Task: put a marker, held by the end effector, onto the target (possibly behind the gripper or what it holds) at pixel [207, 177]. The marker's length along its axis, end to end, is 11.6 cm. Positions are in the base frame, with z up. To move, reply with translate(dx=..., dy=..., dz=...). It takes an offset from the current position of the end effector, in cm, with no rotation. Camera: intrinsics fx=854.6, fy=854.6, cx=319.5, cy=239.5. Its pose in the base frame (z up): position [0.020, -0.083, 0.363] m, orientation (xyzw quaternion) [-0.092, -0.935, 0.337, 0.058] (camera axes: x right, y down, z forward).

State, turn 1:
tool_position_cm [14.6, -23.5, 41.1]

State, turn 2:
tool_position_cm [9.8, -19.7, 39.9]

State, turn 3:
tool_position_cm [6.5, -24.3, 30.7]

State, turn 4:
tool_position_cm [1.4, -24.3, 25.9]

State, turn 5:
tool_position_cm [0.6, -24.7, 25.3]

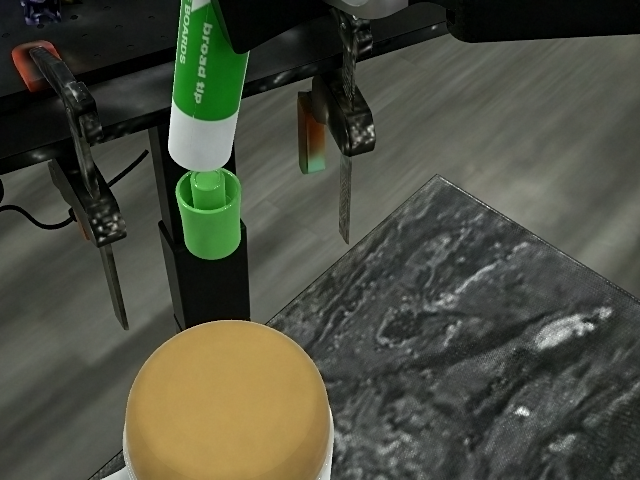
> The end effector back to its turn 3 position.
translate(dx=5.9, dy=0.4, dz=5.4)
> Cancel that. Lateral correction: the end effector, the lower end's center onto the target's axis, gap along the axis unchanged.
translate(dx=-0.2, dy=-0.1, dz=0.0)
